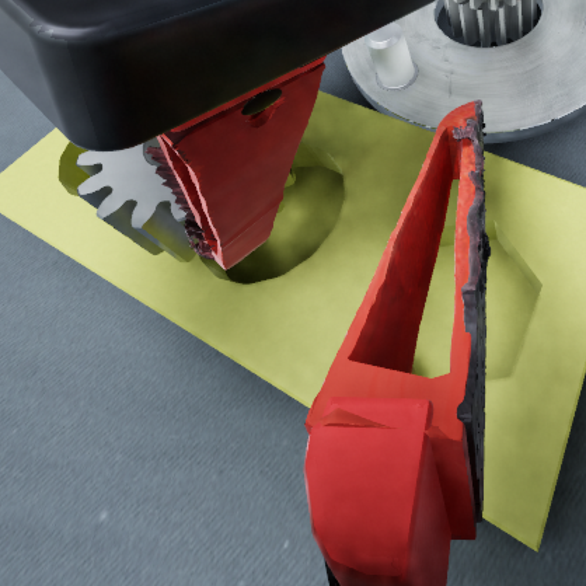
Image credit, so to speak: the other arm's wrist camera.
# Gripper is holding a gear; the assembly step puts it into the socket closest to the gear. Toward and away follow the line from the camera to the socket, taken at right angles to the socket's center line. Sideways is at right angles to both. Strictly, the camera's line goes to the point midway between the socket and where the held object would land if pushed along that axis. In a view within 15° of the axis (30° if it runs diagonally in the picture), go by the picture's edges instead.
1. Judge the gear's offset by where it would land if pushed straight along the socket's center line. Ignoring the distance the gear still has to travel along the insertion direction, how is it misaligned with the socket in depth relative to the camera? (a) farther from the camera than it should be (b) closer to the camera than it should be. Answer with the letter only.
a
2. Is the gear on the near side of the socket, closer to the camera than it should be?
No
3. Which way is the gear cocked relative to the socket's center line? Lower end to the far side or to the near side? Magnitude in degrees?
8 degrees to the far side
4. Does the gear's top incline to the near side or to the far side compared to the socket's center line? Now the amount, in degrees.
8 degrees to the near side
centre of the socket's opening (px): (272, 206)
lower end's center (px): (217, 184)
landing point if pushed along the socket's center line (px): (235, 201)
